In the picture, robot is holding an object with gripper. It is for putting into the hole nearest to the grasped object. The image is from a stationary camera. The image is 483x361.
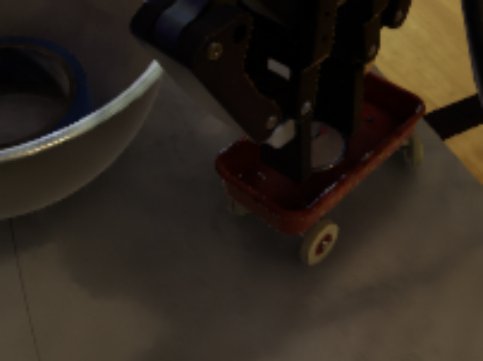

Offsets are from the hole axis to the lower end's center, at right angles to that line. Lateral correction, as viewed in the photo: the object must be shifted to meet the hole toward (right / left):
Right
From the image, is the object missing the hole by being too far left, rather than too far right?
Yes
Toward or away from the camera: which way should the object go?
Away from the camera
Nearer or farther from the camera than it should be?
nearer
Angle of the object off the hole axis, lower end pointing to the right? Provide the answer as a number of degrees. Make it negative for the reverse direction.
4
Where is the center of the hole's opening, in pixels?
[327, 131]
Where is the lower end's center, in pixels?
[310, 145]
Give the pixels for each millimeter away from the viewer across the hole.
1.5
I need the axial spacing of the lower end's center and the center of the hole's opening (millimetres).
6.4
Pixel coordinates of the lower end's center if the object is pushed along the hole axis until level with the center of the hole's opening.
[310, 157]
